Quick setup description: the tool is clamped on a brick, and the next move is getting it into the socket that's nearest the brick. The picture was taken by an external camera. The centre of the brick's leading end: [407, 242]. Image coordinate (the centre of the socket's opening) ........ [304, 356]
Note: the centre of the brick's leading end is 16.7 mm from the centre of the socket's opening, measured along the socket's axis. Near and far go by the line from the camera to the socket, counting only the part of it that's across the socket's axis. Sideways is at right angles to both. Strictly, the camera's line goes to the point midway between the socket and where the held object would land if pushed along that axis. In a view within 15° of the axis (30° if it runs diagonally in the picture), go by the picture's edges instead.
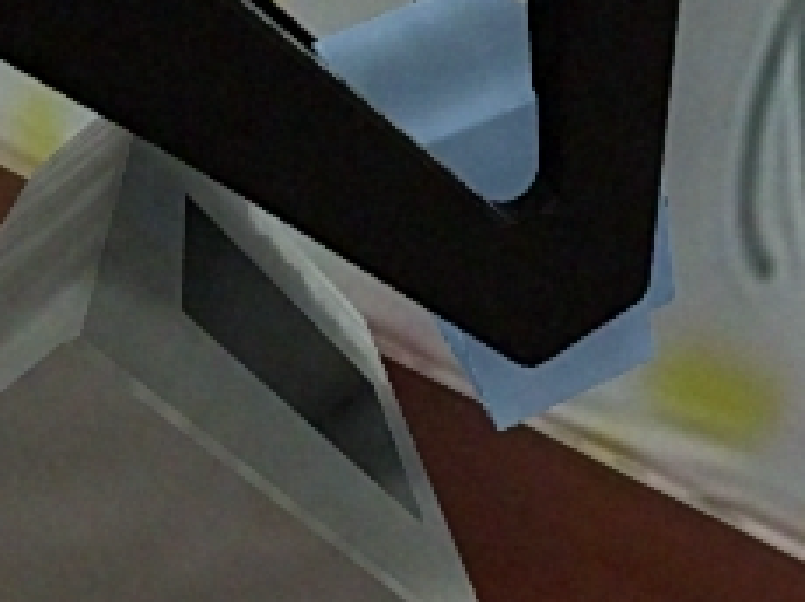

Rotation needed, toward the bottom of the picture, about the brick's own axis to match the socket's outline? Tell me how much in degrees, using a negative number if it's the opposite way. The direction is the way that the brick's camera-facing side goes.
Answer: -8

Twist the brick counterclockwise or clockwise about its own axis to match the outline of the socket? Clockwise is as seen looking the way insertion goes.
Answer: clockwise

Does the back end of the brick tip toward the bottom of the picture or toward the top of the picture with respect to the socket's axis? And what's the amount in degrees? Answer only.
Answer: down, 13 degrees

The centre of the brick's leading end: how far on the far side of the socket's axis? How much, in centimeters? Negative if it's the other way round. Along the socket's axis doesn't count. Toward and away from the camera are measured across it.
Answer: -0.11

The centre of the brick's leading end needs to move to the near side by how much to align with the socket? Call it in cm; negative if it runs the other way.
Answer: -0.11

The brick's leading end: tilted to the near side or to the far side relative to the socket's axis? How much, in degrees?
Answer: near side, 7 degrees

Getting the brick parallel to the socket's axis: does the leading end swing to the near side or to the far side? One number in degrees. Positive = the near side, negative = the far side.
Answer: -7

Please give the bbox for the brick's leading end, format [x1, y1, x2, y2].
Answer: [310, 42, 500, 434]

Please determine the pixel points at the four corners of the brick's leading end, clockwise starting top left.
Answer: [310, 42], [389, 156], [500, 434], [417, 290]

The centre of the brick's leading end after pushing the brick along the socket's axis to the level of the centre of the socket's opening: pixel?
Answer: [285, 338]

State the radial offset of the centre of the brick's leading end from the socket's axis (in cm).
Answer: 0.29 cm
